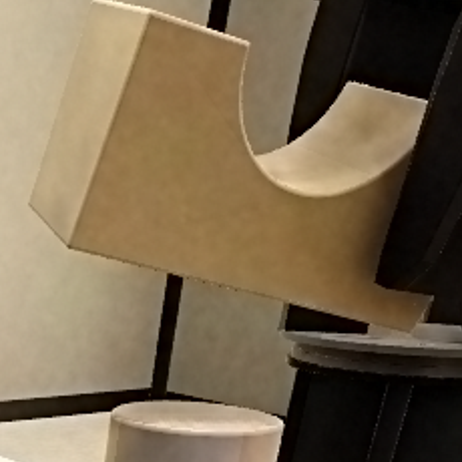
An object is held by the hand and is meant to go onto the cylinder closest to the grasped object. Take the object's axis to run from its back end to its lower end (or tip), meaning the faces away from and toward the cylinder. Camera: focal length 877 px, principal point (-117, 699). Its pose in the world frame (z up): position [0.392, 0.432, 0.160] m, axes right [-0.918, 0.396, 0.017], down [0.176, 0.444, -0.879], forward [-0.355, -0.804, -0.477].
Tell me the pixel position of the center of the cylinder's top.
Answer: (195, 412)
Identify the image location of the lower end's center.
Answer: (214, 268)
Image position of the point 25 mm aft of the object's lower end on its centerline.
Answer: (290, 95)
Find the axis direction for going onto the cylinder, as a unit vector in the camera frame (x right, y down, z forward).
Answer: [-0.02, 0.88, 0.48]
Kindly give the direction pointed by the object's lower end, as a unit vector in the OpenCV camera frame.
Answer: [-0.23, 0.75, 0.62]
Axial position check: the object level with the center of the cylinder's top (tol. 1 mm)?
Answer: no
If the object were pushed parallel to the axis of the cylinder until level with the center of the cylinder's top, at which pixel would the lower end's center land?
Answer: (189, 409)
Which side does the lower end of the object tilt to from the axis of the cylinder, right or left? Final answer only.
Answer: left
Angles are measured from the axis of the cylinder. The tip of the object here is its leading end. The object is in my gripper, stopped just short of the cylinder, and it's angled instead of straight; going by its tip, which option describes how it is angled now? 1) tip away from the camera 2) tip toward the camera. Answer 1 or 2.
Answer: 1
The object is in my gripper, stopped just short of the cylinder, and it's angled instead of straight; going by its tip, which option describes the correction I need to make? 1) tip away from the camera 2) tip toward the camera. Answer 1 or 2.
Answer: 2
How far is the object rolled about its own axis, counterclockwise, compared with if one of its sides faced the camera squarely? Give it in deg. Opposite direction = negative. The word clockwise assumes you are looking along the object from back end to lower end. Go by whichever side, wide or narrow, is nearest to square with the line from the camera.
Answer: 26.7
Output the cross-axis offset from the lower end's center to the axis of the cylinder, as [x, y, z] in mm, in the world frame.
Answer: [0.8, 2.7, 0.0]
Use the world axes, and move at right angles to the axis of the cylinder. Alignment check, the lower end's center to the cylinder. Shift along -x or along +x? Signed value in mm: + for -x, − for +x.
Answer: -0.8
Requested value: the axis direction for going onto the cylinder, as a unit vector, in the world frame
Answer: [0.00, 0.00, -1.00]
